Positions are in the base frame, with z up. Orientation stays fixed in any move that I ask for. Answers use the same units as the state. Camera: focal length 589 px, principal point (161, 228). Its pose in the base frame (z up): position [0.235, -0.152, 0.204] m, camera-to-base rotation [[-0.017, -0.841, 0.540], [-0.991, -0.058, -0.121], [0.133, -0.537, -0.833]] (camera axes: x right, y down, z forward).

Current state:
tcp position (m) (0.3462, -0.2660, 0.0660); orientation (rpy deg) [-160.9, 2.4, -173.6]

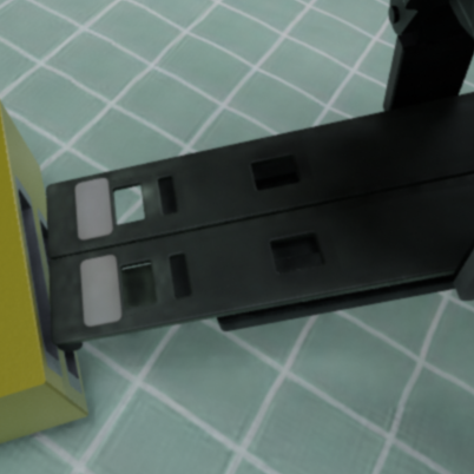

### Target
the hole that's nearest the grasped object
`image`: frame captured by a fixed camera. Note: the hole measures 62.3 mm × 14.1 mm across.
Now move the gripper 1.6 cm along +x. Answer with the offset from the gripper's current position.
(0.0160, 0.0000, 0.0000)
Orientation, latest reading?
[-160.9, 2.4, -173.6]
